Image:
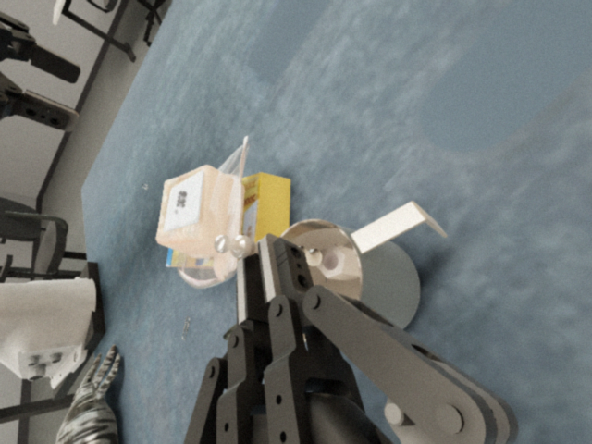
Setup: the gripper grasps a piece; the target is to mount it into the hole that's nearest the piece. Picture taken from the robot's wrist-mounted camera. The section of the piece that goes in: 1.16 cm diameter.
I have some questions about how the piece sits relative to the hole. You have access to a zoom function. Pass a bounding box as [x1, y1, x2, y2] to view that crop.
[280, 210, 380, 310]
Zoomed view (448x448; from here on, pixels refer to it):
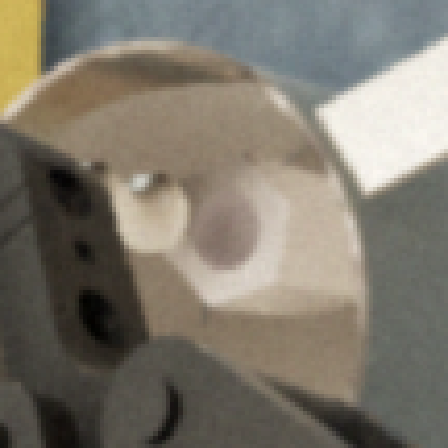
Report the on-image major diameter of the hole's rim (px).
80 px
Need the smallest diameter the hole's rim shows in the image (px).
67 px
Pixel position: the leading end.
[157, 214]
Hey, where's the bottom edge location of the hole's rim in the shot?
[218, 270]
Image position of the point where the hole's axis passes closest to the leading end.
[179, 221]
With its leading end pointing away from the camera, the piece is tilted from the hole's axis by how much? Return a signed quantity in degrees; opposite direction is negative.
2
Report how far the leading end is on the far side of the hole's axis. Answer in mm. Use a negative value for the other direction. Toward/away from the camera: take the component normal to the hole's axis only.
4.1
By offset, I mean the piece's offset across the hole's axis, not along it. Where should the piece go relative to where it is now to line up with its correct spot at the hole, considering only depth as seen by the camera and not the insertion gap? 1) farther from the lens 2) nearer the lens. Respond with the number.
2
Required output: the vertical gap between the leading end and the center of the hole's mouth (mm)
12.9 mm
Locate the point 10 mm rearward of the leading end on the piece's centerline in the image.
[119, 208]
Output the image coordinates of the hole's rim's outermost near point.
[259, 236]
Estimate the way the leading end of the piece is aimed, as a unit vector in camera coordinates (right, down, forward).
[0.61, 0.18, 0.77]
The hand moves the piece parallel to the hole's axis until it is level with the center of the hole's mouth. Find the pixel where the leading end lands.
[204, 223]
